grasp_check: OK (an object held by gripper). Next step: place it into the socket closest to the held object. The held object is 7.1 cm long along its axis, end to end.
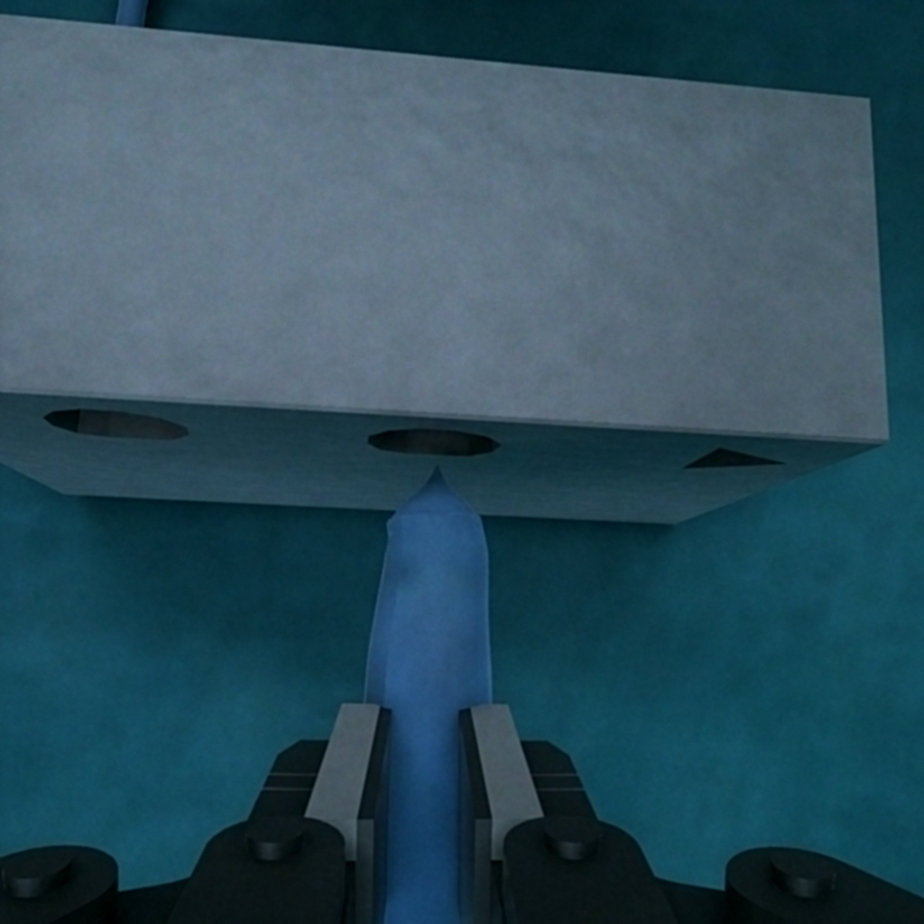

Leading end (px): x=437, y=463
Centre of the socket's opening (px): x=433, y=444
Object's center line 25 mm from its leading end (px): x=429, y=638
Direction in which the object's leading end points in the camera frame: [0.04, -0.97, 0.25]
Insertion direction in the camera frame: [0.03, -0.98, 0.20]
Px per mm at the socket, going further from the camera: 1.5
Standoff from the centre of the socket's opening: 2.2 mm
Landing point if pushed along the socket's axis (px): x=438, y=448
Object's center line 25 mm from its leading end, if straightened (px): x=430, y=638
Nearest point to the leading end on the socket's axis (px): x=433, y=459
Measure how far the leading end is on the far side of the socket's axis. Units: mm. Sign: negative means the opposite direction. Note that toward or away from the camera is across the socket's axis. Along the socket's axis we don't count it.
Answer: 2.8
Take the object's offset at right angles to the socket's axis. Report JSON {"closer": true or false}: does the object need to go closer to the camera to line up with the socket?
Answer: {"closer": true}
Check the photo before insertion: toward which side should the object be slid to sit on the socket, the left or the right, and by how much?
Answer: The left, 0.6 mm
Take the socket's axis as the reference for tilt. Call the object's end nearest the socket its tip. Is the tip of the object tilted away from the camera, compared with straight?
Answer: Yes
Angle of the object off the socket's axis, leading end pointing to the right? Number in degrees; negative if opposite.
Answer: 0
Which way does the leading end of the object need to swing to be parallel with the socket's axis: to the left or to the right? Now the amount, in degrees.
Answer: 0 deg
